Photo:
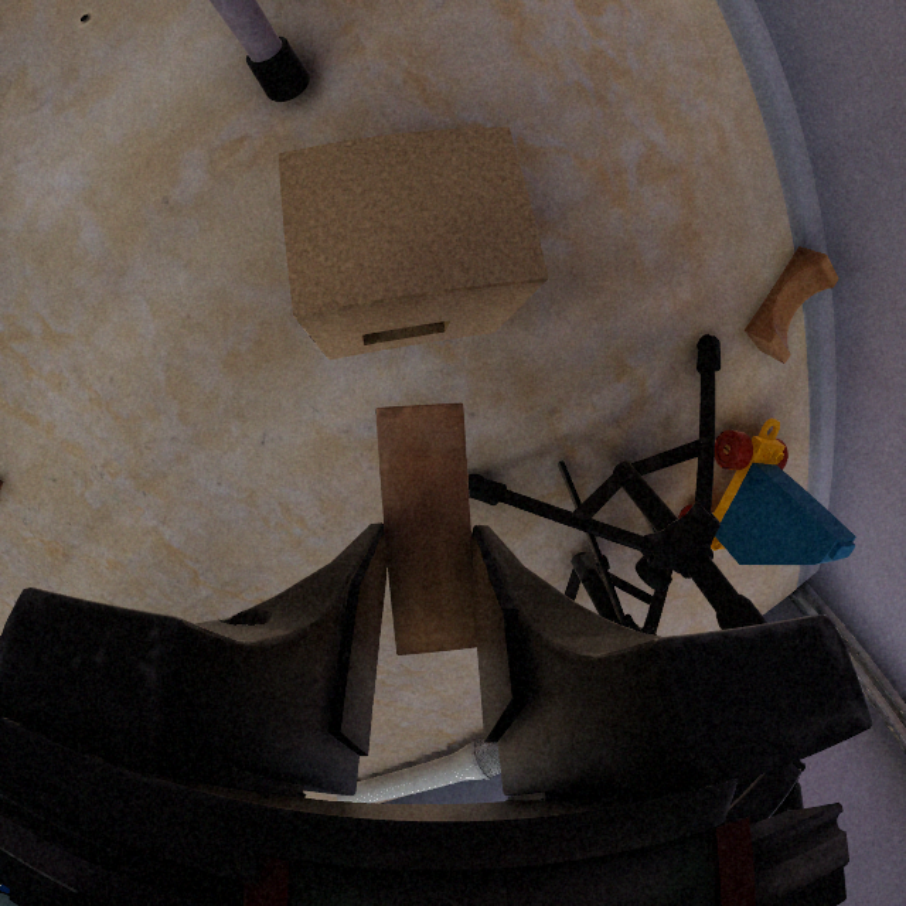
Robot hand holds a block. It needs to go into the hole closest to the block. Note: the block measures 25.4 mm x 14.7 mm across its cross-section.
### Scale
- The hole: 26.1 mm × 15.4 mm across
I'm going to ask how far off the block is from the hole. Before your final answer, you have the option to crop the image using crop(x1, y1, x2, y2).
crop(150, 250, 580, 680)
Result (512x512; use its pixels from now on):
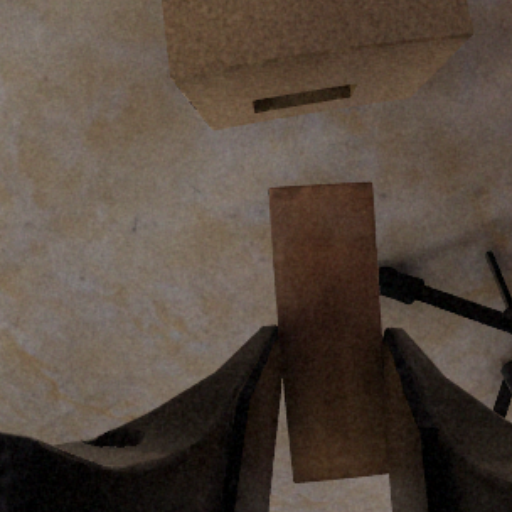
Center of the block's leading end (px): (319, 185)
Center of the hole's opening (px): (303, 98)
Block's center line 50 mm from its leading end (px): (332, 379)
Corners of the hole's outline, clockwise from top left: (251, 100), (358, 83), (351, 97), (254, 113)
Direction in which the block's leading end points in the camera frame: [-0.06, -1.00, -0.04]
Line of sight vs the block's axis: 87 deg
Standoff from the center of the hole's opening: 22.5 mm
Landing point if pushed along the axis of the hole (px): (304, 99)
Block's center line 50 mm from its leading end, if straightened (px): (354, 376)
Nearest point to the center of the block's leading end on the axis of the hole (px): (319, 185)
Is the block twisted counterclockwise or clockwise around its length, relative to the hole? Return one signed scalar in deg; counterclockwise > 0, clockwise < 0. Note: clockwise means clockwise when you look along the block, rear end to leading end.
0
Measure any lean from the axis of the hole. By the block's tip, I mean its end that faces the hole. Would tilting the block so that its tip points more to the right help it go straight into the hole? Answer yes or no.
no
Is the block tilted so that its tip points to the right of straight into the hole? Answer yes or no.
yes
